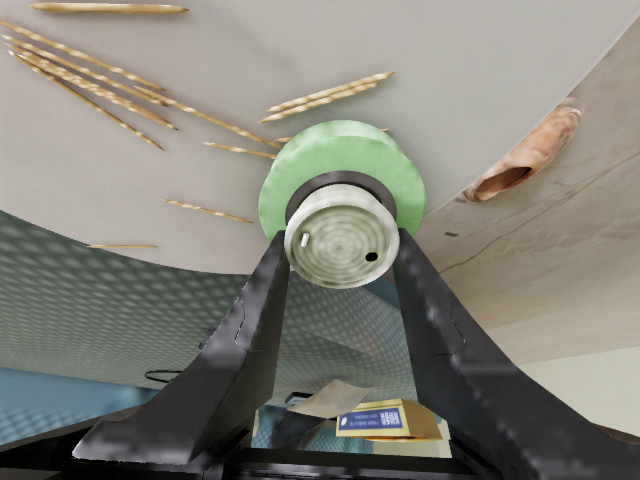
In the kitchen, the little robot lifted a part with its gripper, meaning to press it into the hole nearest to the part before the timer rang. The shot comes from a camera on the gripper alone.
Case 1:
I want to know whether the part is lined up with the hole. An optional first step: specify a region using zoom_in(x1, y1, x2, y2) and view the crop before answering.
zoom_in(260, 140, 420, 300)
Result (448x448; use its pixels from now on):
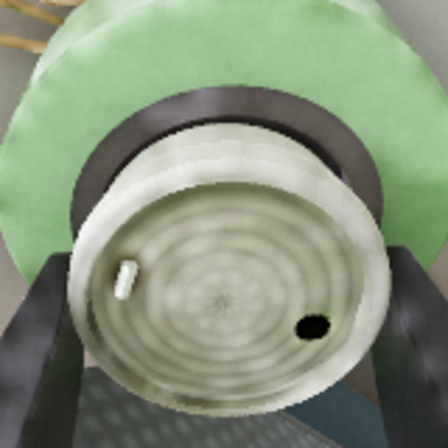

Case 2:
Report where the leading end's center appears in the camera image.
(221, 245)

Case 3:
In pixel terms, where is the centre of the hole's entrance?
(223, 232)

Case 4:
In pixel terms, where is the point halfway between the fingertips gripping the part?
(218, 262)

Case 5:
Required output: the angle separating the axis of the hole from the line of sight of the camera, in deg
39

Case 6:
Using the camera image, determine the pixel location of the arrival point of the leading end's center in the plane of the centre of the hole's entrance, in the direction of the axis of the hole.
(219, 215)

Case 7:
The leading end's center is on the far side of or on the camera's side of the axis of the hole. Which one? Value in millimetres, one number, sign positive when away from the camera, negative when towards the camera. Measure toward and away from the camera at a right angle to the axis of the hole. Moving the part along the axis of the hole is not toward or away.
-4.5

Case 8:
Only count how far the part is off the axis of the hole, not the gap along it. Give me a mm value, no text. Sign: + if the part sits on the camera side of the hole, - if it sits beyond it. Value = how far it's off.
4.5

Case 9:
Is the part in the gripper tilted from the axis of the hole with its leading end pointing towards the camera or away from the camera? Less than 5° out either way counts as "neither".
away
